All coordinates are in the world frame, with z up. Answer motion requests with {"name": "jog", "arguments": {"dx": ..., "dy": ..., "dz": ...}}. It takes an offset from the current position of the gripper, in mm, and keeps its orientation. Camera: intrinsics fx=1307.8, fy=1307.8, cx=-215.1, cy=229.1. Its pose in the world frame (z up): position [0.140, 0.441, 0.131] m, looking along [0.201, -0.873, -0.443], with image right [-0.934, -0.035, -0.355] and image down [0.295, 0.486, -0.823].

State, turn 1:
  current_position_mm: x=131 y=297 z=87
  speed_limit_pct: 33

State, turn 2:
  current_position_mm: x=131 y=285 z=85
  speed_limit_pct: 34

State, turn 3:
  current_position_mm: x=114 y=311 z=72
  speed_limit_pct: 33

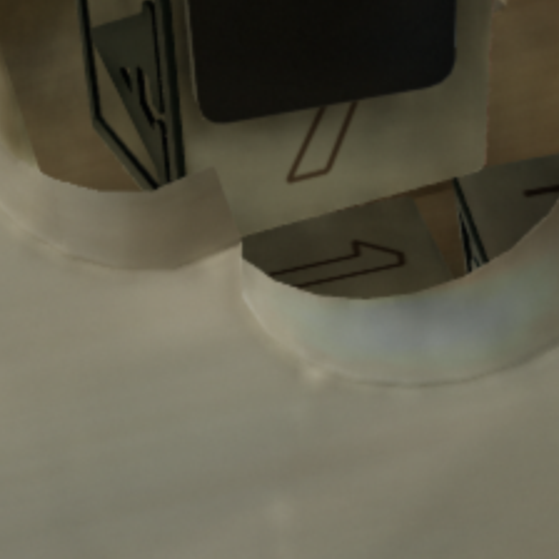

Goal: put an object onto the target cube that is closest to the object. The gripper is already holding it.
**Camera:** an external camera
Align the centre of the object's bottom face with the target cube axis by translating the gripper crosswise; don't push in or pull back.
{"name": "jog", "arguments": {"dx": 0, "dy": 0, "dz": 0}}

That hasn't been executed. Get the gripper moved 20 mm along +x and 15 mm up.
{"name": "jog", "arguments": {"dx": 20, "dy": 0, "dz": 15}}
